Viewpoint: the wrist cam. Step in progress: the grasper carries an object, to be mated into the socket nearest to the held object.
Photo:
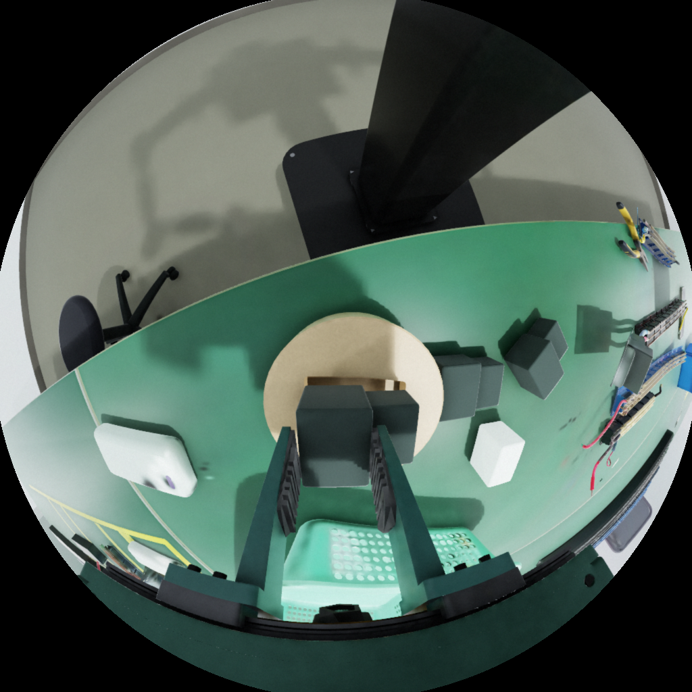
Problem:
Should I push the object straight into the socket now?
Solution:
Not yet. Swing the object's back end 3.7° further from the camera, pivoting on its leading end. Then slide it straight in.

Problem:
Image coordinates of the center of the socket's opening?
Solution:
[355, 411]

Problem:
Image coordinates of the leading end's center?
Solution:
[356, 419]

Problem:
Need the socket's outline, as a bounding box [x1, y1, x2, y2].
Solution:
[304, 376, 405, 442]

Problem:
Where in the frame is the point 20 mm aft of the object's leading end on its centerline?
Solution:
[359, 434]

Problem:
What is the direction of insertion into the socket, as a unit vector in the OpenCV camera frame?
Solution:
[-0.03, -0.20, 0.98]

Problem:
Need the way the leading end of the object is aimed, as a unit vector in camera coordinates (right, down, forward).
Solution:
[-0.05, -0.14, 0.99]

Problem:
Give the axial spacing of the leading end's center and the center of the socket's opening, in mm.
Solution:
11.0

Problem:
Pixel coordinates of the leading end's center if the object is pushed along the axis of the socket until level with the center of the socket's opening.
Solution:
[354, 411]
